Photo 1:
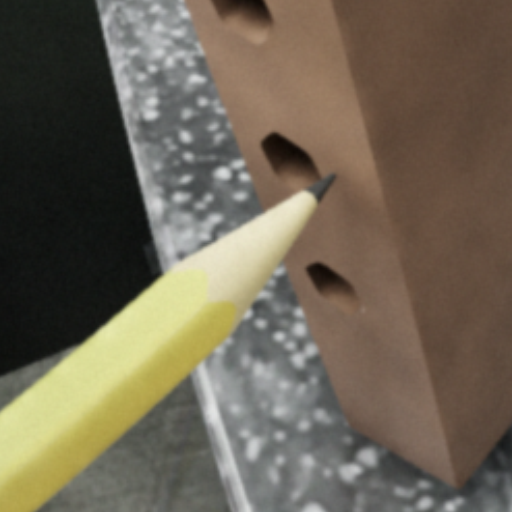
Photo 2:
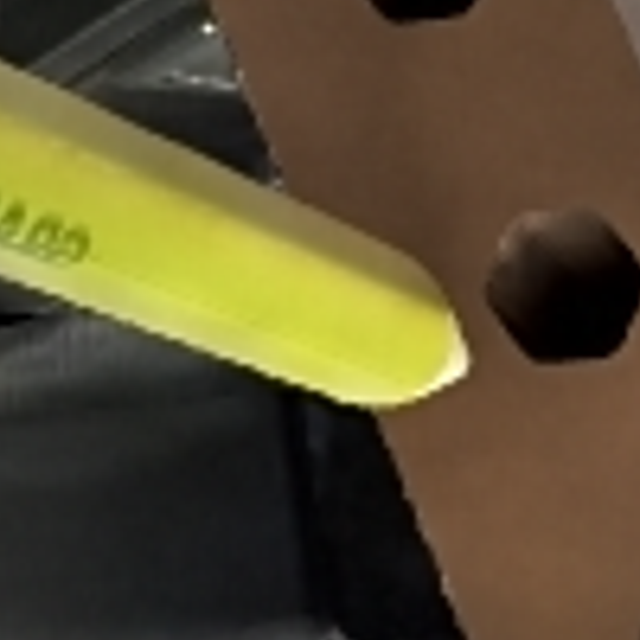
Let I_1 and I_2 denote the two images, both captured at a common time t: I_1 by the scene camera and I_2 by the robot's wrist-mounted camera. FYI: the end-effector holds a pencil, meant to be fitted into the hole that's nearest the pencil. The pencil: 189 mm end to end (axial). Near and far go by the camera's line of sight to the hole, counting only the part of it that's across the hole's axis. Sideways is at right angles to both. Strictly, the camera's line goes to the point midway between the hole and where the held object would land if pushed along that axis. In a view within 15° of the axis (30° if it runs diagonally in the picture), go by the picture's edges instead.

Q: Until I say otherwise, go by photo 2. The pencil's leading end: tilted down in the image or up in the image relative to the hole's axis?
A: Up

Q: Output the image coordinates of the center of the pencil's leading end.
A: (467, 365)

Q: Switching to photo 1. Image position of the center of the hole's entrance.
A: (292, 166)

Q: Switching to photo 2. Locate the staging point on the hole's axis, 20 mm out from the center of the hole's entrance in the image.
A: (477, 197)

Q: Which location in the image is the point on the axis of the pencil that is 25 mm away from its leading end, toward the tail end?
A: (330, 307)

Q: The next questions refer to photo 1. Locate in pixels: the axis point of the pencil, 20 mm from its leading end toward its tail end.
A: (171, 327)

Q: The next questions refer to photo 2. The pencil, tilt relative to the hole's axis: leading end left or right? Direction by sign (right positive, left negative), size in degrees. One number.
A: 2

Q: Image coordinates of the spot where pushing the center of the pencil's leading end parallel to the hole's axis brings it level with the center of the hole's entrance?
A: (469, 366)

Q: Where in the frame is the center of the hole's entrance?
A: (564, 285)

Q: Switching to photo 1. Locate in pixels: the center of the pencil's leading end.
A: (334, 175)

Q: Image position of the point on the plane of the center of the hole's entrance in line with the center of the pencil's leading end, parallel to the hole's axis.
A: (336, 172)

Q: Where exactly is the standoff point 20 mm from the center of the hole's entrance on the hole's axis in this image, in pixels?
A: (132, 309)

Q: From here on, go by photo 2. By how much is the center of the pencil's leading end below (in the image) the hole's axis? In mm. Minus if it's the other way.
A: 3

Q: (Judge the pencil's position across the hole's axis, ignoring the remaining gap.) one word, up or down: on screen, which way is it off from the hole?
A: down
